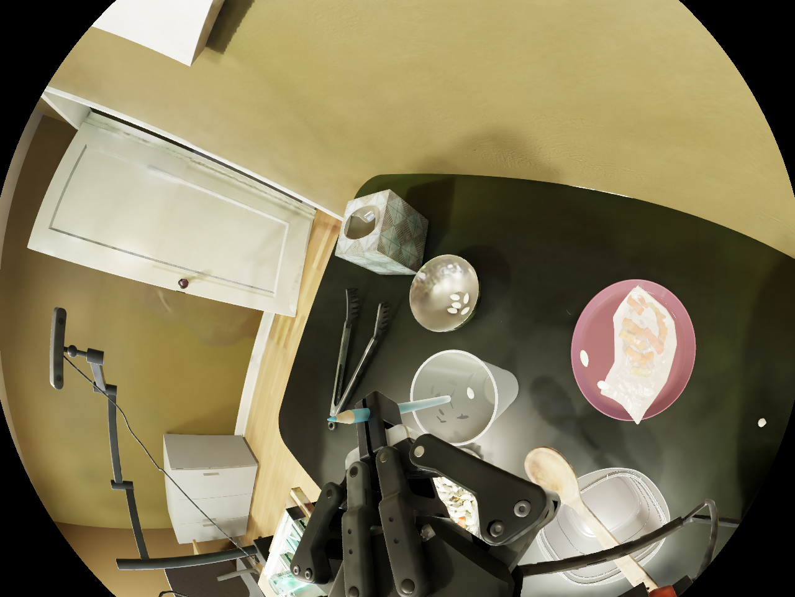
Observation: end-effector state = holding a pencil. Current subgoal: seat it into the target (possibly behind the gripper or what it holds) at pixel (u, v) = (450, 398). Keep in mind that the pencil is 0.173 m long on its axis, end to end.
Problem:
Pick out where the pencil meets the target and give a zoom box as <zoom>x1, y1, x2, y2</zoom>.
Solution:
<zoom>360, 300, 550, 490</zoom>
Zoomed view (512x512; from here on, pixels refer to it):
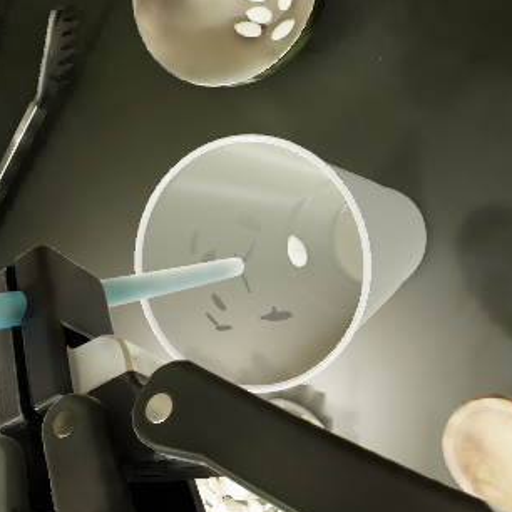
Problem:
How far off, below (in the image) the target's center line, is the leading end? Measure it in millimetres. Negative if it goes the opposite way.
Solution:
0
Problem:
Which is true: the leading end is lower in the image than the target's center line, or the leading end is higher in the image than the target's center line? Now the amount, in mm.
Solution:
0 mm
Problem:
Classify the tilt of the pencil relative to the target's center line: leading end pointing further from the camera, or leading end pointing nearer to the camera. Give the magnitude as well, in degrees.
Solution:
further, 10.5°
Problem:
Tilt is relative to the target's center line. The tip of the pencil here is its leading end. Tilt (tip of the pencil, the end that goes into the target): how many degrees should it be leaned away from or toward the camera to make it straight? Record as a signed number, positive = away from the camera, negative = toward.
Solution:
-10.5°
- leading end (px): (235, 266)
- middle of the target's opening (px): (243, 265)
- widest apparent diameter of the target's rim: 246 px
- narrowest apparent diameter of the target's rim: 223 px
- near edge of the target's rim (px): (362, 241)
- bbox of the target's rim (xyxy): [139, 140, 363, 385]
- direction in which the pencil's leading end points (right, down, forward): [0.46, 0.26, 0.85]
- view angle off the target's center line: 27.4°
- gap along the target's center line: 5 mm
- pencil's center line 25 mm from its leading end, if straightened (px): (201, 272)
